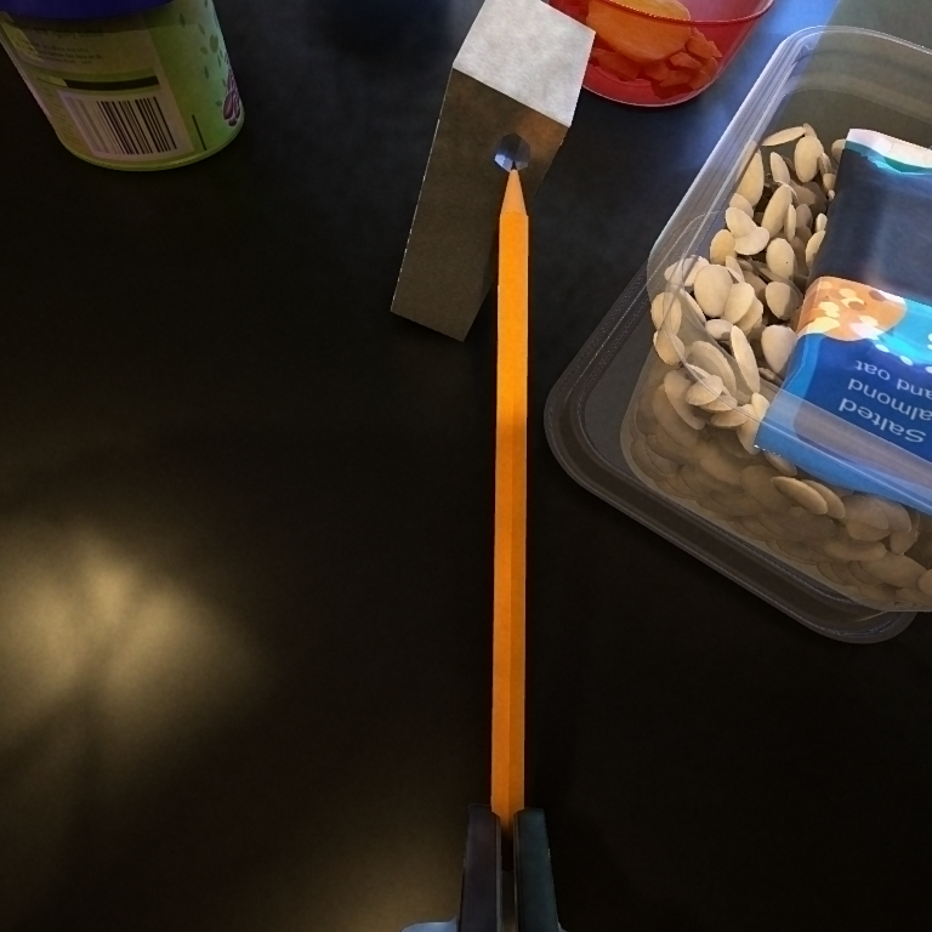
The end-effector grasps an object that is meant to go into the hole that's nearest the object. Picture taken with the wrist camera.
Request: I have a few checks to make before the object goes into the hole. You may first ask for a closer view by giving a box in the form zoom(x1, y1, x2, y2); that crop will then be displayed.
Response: zoom(430, 110, 590, 270)
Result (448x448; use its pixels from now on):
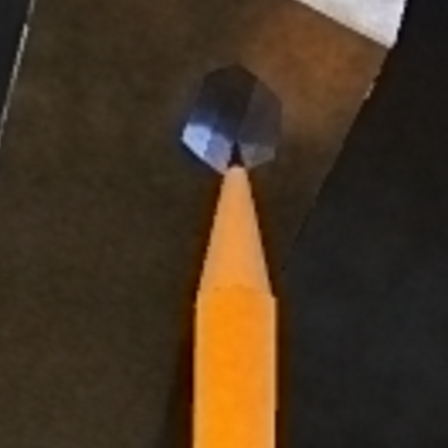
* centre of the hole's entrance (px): (231, 121)
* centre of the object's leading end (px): (236, 142)
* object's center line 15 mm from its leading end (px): (234, 300)
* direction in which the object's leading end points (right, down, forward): [0.02, -0.99, 0.10]
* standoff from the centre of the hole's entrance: 2.8 mm
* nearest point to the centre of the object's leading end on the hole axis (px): (225, 138)
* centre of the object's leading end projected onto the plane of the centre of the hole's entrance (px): (242, 124)
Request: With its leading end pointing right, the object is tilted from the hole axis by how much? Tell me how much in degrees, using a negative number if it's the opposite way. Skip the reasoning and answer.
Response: -17
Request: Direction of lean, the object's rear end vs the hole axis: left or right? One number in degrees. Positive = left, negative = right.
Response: -17
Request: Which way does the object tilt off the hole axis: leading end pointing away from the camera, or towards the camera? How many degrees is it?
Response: 18° towards
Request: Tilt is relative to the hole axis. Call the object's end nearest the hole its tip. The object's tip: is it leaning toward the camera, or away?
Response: toward
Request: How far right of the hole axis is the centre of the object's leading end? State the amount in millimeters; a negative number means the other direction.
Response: 1.1
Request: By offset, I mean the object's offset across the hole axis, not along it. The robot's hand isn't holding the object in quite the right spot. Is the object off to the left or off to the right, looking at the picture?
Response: It's off to the right.
